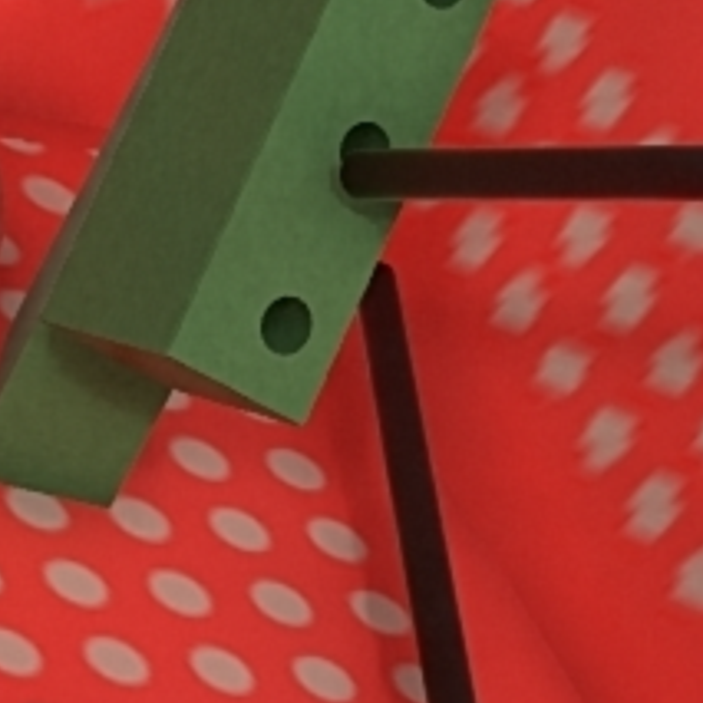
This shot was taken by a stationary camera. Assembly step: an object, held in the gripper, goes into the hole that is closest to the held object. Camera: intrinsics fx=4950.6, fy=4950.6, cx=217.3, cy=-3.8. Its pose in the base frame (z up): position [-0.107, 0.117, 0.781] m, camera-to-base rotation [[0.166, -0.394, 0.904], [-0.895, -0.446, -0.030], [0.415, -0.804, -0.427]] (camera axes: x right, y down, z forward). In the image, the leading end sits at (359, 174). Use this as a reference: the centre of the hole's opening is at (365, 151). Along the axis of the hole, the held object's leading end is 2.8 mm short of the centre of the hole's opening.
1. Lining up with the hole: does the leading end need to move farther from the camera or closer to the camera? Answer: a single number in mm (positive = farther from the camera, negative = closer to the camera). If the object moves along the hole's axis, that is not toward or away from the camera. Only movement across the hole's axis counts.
1.9
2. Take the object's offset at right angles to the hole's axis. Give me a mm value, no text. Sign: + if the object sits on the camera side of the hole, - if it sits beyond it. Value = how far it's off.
1.9
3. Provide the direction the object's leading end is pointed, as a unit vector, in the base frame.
[0.66, 0.44, -0.61]
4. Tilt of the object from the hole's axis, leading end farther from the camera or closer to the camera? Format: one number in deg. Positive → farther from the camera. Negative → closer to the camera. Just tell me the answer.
0
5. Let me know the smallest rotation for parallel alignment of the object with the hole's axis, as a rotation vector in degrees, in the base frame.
[3, -6, 0]
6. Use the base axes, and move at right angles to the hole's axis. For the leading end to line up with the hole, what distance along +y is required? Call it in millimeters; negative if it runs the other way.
-1.0
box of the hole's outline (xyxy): [340, 121, 390, 181]
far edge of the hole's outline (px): (389, 156)
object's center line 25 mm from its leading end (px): (498, 173)
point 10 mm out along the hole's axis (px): (416, 161)
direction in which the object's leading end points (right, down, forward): [-0.53, 0.03, 0.85]
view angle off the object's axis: 34 degrees
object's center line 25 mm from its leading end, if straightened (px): (492, 202)
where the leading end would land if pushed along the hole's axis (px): (345, 171)
